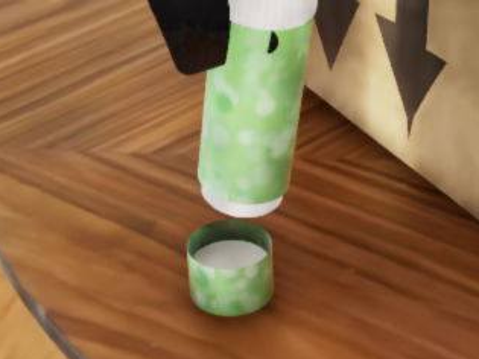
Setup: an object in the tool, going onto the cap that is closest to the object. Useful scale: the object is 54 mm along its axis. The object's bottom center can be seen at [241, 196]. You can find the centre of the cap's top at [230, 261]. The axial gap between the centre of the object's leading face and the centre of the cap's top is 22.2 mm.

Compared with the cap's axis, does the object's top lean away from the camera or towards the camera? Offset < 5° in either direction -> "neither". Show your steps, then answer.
If it were straight, the object would be seen about 55° from end-on
It's seen about 54° from end-on
Its top leans 55 - 54 = 1° towards the camera, so its bottom points away from the camera
Answer: neither
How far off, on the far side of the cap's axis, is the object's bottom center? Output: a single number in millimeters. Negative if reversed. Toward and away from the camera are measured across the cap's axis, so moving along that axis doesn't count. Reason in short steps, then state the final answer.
Bottom at [241, 196], cap at [230, 261]
Gap along the axis ≈ 22.2 mm
Pushed straight on, it lands at [245, 283]
Its miss has a component of 22.8 px towards the camera
Scale that way ≈ 2.87 px/mm
Offset = 22.8 / 2.87 = 7.9 mm
Answer: -7.9
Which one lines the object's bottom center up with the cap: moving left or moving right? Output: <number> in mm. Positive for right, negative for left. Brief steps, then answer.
Bottom at [241, 196], cap at [230, 261]
Gap along the axis ≈ 22.2 mm
Pushed straight on, it lands at [245, 283]
Its miss has a component of 13.8 px right
Scale that way ≈ 4.69 px/mm
Offset = 13.8 / 4.69 = 2.9 mm
Answer: -2.9
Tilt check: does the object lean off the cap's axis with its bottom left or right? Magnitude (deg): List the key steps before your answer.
Bottom at [241, 196]
30 mm back along its center line: [255, 65]
If it were straight, that would be at [234, 62]
The difference has a component of 20.8 px right
At about 5.39 px/mm, that's 20.8 / 5.39 = 3.9 mm
Its top leans asin(3.9 / 30) = 7° that way, so its bottom points left
Answer: Left, 7°
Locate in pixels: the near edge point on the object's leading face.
[242, 221]
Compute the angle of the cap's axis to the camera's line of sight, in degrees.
53°
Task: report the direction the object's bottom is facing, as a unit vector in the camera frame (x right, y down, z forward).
[-0.08, 0.73, 0.68]
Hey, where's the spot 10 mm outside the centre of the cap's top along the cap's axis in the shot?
[228, 223]
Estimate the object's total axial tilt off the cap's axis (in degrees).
8°
